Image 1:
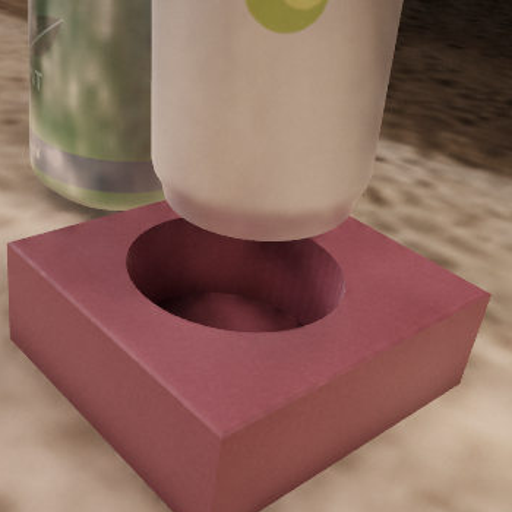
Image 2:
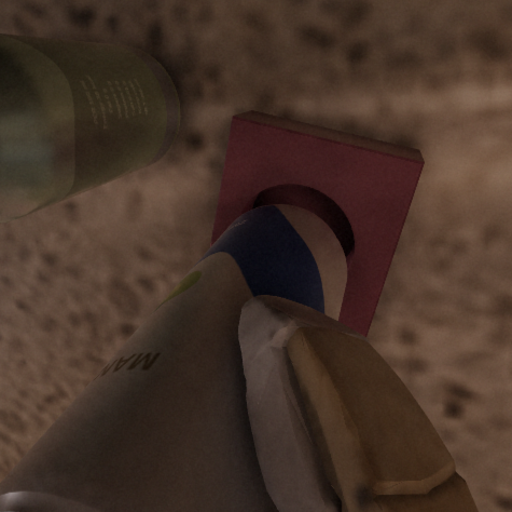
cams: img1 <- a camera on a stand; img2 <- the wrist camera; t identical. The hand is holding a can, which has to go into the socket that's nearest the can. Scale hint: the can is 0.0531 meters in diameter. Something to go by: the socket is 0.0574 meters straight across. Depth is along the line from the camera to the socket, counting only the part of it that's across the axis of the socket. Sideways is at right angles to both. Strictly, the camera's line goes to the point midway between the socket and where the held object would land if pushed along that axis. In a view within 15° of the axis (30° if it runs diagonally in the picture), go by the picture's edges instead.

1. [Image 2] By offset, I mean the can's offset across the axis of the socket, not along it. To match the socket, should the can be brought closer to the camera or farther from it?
Farther

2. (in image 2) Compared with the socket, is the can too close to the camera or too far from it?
Too close

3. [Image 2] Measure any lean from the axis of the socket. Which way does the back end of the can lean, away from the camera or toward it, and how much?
Away from the camera, 4 degrees.

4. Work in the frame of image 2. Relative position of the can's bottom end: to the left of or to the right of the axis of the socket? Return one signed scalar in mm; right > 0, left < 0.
+0.4
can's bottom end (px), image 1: [258, 193]
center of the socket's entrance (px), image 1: [236, 266]
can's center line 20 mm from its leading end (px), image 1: [265, 117]
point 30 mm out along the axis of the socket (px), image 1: [251, 161]
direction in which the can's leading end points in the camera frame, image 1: [-0.05, 0.83, 0.55]
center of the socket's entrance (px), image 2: [292, 242]
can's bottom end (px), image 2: [286, 255]
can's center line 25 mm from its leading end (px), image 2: [270, 285]
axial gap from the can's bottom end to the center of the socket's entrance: 21.3 mm
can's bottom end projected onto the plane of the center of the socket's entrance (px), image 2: [296, 237]
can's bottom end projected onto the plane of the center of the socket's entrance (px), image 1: [247, 265]

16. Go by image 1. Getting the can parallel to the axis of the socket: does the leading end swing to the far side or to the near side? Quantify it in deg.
near side, 3°
